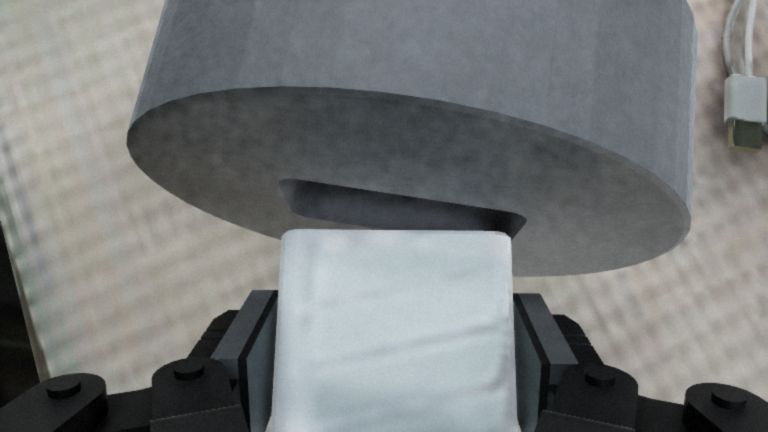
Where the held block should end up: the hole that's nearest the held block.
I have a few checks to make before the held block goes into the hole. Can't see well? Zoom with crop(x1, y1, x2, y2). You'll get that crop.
crop(240, 12, 660, 432)
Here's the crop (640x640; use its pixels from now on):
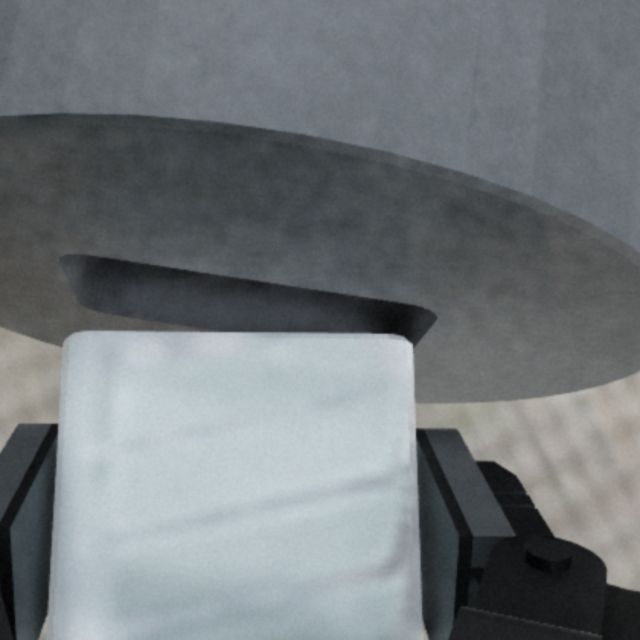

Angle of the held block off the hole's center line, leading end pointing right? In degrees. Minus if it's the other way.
-8

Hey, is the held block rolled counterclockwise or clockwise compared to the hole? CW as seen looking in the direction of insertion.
counterclockwise

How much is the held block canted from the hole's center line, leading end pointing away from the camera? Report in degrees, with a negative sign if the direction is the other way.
-1
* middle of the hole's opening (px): [244, 309]
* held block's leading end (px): [237, 350]
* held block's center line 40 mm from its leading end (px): [234, 614]
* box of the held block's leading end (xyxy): [58, 327, 417, 369]
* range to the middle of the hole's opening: 16.0 cm
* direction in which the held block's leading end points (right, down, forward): [0.02, -0.97, 0.26]
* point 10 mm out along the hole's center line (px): [234, 370]
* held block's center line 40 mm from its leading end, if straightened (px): [196, 611]
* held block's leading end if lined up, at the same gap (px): [237, 350]
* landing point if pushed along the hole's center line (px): [244, 309]
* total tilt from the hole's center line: 8°
